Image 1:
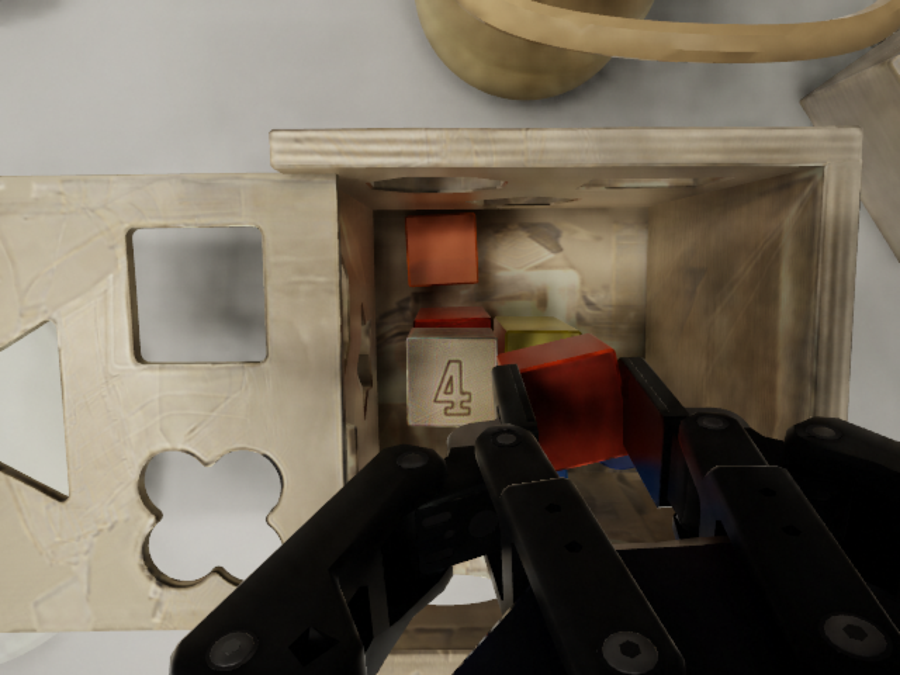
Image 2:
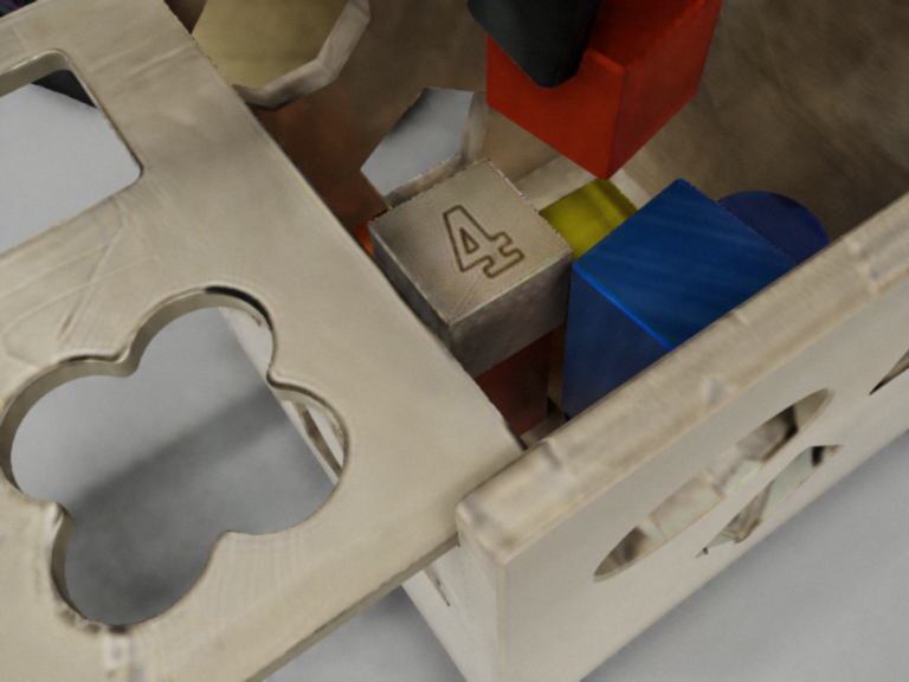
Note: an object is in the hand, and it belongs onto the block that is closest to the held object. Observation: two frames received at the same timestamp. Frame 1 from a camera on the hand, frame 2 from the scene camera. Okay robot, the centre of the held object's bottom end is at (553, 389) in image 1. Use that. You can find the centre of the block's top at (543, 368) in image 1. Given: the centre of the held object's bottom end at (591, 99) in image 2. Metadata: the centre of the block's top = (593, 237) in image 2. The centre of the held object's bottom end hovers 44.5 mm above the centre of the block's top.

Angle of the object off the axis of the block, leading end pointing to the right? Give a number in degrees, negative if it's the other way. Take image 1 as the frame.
-0.1

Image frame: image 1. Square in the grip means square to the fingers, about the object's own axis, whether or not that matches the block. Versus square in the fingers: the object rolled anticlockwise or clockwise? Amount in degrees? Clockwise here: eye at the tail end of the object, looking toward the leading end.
anticlockwise, 9.7 degrees

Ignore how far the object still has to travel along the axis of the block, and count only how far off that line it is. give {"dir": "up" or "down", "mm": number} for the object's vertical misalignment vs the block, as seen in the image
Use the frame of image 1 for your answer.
{"dir": "up", "mm": 2}

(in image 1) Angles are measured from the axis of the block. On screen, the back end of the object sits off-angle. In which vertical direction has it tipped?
Down

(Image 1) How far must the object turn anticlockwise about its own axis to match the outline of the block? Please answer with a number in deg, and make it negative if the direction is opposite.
-14.1
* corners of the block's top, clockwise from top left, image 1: (505, 329), (583, 330), (580, 407), (503, 406)
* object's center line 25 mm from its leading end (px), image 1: (569, 412)
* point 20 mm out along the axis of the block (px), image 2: (600, 180)
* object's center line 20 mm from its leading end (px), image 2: (603, 15)
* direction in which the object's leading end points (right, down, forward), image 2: [0.03, 0.47, 0.88]
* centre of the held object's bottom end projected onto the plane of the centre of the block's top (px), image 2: (576, 240)
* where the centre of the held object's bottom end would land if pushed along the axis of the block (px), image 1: (533, 364)

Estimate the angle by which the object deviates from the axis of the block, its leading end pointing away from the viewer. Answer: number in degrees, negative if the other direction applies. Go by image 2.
+1.6

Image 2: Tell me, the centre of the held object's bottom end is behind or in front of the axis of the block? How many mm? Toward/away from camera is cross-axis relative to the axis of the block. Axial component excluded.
in front, 1 mm
